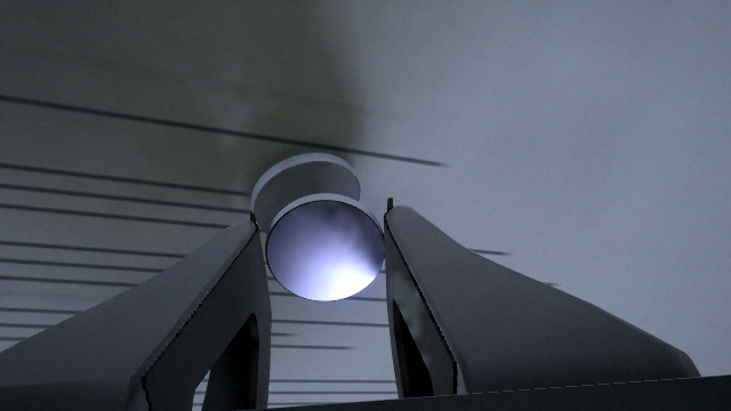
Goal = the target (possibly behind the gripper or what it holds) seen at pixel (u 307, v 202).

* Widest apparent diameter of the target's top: 110 px
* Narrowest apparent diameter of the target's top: 75 px
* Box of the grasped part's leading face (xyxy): [266, 190, 383, 291]
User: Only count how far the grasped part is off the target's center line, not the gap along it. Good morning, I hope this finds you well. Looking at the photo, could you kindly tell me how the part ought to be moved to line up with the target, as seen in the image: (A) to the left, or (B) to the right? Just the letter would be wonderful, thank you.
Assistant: A
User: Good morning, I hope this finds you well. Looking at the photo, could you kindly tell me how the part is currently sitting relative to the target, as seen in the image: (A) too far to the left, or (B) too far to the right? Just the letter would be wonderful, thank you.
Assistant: B
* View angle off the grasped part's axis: 31°
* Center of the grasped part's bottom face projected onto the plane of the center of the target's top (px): (308, 193)
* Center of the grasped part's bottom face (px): (325, 242)
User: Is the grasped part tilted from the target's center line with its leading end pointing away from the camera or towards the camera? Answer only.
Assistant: Away
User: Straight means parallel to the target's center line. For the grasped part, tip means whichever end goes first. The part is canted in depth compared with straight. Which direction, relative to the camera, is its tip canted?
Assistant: Away from the camera
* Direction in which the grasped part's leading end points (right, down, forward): [-0.06, -0.47, 0.88]
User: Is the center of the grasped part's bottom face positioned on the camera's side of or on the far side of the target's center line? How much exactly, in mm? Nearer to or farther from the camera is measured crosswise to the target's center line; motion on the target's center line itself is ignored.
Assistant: Camera's side, 2.3 mm
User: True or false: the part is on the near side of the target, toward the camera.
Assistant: True
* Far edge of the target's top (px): (319, 237)
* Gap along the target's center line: 12.3 mm
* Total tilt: 22°
